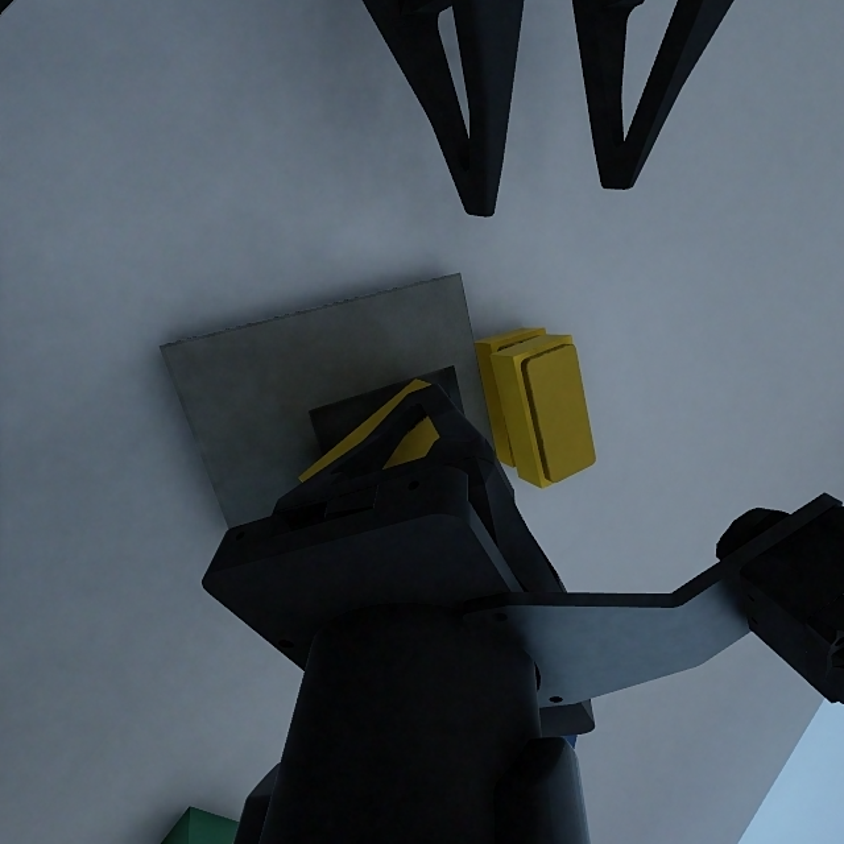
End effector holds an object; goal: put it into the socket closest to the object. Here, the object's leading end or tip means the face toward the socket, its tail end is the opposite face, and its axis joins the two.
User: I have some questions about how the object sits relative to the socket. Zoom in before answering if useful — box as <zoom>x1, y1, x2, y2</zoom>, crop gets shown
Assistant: <zoom>110, 260, 490, 640</zoom>
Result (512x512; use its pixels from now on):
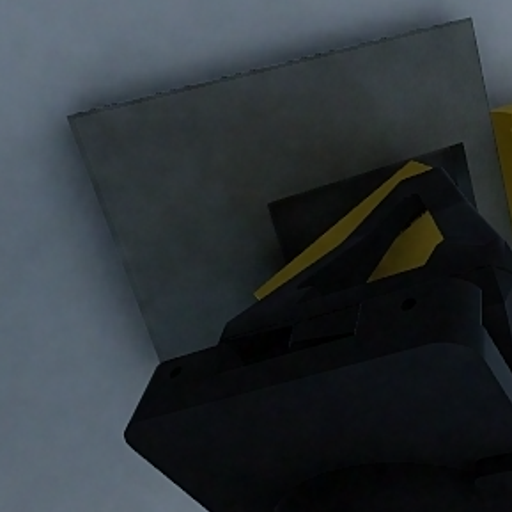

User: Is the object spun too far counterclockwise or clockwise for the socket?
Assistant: Counterclockwise

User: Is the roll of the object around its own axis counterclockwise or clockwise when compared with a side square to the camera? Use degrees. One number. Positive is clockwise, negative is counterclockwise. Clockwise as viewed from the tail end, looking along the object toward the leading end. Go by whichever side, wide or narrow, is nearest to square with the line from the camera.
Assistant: +17

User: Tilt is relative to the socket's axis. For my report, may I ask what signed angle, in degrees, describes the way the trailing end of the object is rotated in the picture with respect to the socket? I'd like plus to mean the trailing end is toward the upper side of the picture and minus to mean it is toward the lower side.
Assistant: -6°

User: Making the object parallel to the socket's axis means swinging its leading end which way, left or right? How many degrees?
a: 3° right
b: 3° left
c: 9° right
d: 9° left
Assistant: c

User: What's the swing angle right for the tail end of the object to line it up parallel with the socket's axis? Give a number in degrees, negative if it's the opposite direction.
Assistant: -9

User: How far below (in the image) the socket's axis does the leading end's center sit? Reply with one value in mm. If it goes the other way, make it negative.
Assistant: +9.5

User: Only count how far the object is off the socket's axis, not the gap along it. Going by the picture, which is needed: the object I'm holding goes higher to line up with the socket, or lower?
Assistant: higher
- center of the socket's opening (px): (383, 224)
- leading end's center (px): (361, 259)
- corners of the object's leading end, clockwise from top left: (253, 293), (411, 159), (453, 231), (310, 360)
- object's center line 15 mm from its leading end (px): (384, 275)
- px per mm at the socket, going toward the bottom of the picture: 3.0
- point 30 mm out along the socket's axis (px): (419, 242)
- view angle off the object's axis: 34°
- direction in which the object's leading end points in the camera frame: [-0.53, -0.26, 0.81]
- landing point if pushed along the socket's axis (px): (355, 255)
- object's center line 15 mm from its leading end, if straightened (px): (376, 271)
